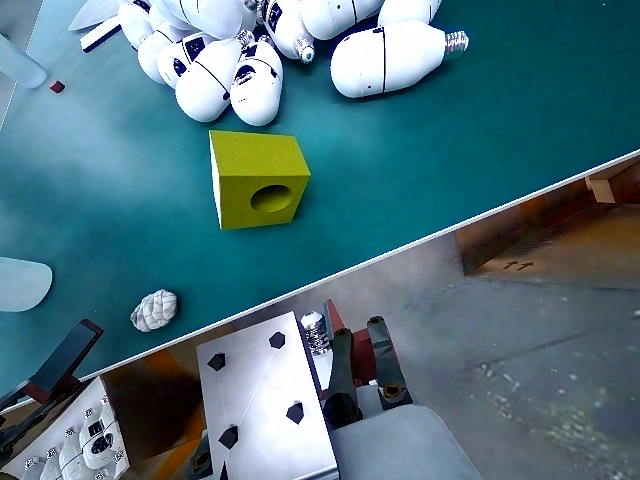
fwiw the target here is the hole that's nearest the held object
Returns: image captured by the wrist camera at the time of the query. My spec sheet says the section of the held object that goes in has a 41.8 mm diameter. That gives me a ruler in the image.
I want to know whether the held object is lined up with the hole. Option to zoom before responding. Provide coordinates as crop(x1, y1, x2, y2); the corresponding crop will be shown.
crop(110, 140, 440, 470)
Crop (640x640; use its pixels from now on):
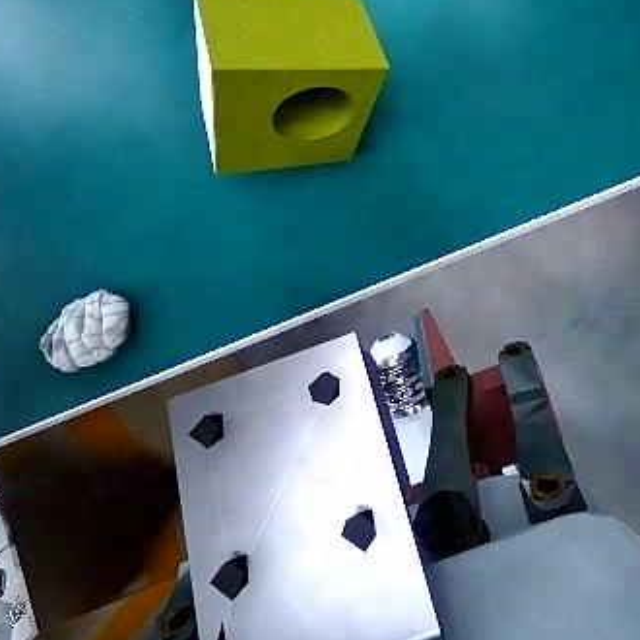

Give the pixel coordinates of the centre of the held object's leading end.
x=385, y=337

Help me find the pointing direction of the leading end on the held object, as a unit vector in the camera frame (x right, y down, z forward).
[-0.33, -0.94, 0.01]

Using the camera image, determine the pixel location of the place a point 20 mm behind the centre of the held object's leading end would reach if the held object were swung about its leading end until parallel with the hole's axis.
x=401, y=388

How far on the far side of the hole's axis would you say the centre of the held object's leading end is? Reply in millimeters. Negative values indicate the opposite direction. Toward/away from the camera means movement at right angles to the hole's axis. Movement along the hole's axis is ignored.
-2.3

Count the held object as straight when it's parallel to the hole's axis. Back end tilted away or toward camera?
away

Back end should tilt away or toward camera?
toward

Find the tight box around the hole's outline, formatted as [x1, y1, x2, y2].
[272, 86, 355, 140]

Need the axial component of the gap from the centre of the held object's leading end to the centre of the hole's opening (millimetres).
115.9 mm

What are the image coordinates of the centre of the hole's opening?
x=315, y=115

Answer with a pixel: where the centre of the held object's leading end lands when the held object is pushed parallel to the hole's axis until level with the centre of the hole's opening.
x=314, y=112
